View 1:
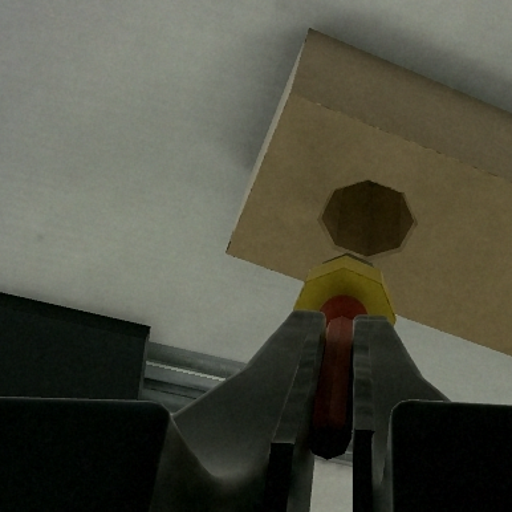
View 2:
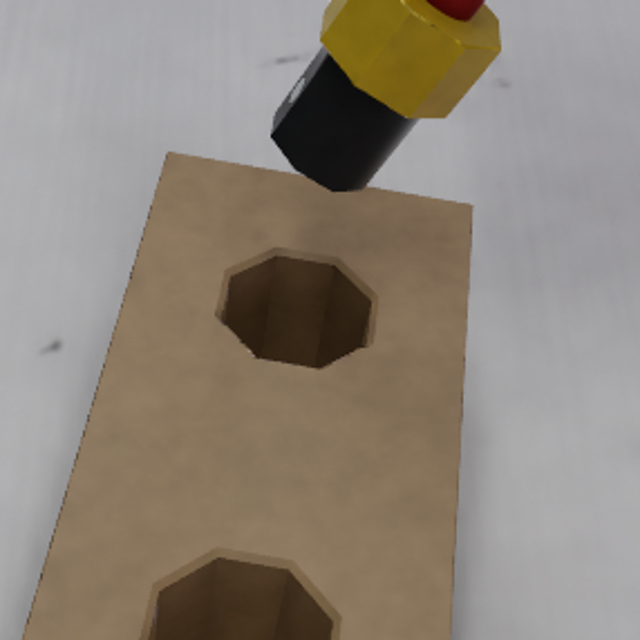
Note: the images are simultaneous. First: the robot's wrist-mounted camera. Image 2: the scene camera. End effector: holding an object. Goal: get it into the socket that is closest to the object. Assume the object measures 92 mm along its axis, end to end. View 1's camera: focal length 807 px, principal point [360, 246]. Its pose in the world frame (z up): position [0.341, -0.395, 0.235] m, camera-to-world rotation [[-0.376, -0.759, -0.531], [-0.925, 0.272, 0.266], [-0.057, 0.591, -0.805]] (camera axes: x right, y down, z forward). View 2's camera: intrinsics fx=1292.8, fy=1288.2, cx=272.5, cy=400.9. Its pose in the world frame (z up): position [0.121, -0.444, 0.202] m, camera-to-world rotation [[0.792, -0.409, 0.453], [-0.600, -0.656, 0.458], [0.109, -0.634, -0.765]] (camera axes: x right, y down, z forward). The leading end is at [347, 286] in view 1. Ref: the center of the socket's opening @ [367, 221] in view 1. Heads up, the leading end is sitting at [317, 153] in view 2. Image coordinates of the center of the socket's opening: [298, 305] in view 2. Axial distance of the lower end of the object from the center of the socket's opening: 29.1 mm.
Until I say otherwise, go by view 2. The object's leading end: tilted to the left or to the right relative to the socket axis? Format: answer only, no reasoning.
left
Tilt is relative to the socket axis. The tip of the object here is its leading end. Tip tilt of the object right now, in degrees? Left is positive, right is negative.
+24°
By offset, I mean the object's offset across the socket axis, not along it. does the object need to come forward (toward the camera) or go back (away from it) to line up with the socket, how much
forward, 3.4 mm
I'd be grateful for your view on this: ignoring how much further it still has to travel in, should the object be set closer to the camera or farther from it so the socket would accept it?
closer
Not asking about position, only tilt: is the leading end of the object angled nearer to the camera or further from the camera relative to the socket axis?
nearer
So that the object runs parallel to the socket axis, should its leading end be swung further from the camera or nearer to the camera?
further
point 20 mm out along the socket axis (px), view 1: [363, 265]
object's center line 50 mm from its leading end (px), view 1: [339, 348]
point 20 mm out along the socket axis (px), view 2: [314, 215]
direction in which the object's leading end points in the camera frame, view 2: [-0.52, 0.60, 0.61]
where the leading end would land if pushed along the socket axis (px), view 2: [293, 290]
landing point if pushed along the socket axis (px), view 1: [354, 220]
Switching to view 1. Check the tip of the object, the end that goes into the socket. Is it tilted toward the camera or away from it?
Away from it
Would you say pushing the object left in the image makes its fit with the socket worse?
Yes
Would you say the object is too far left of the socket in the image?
Yes
